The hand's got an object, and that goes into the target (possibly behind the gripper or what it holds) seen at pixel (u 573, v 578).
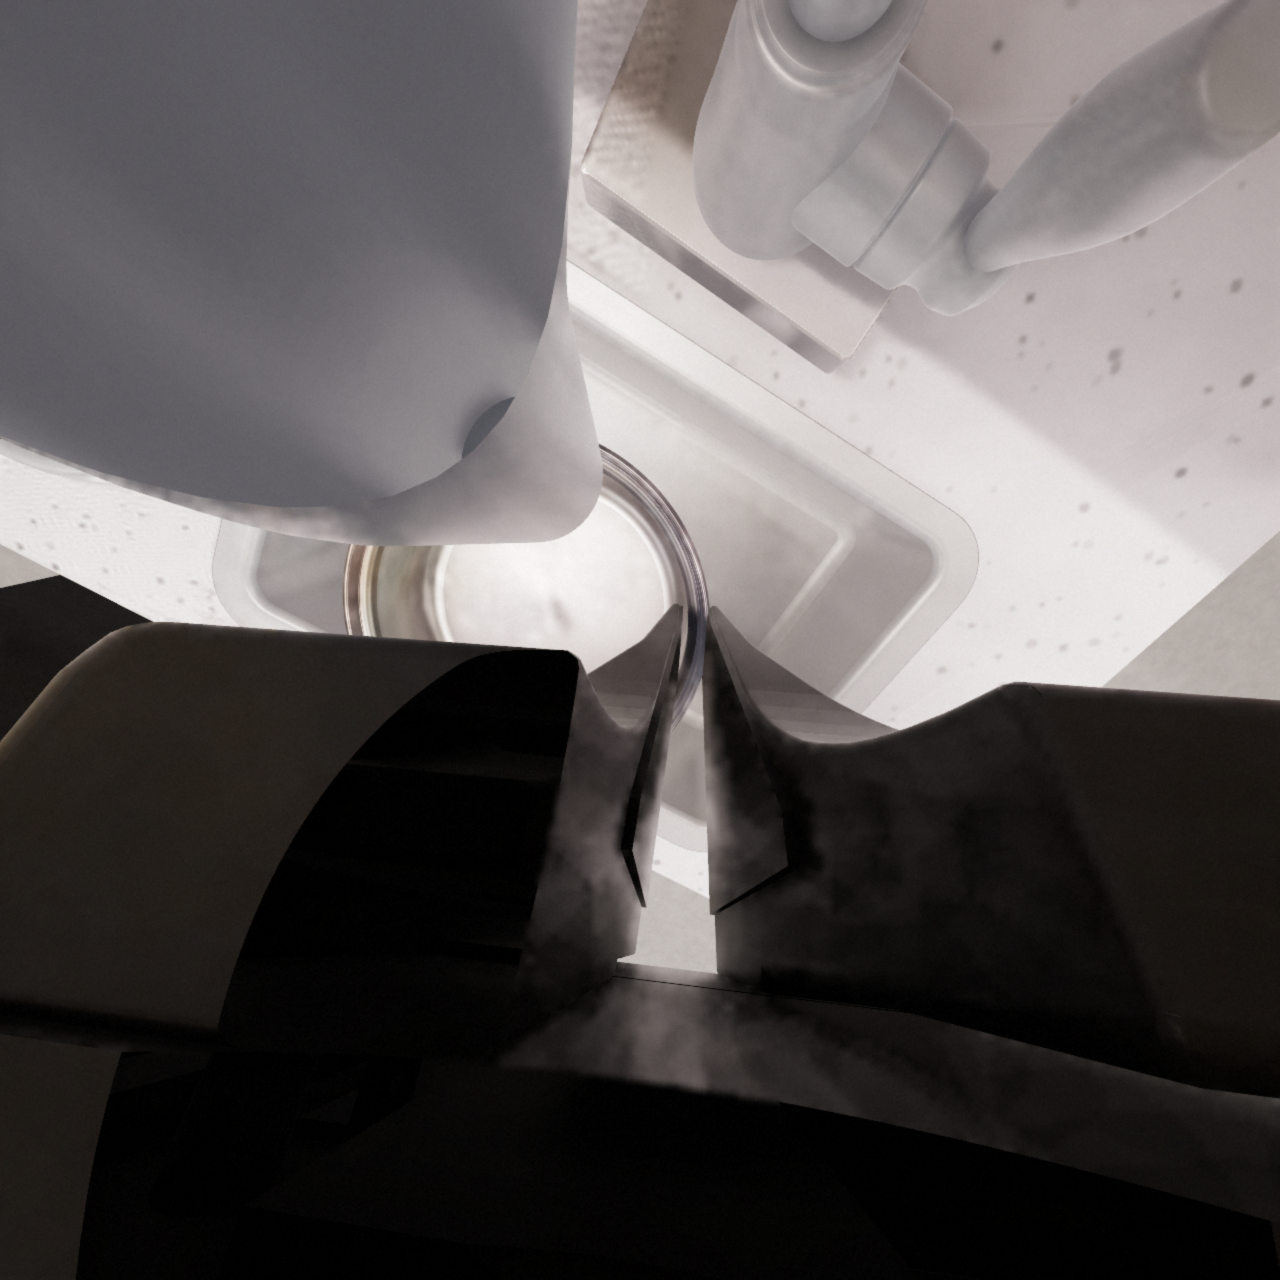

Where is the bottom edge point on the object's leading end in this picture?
(555, 721)
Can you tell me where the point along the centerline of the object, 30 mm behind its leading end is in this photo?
(520, 624)
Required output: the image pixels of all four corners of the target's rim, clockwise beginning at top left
(340, 159), (960, 555), (718, 838), (238, 598)
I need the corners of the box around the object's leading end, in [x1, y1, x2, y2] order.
[431, 472, 677, 721]
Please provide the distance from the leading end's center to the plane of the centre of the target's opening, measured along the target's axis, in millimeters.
34.7 mm
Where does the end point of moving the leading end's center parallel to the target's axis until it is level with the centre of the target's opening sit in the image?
(573, 576)
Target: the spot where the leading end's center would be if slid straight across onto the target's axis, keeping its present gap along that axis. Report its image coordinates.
(552, 606)
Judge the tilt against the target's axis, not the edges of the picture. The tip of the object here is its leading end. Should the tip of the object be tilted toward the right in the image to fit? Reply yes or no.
no
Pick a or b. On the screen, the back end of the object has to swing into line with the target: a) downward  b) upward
a
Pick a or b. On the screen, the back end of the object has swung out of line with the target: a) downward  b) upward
b
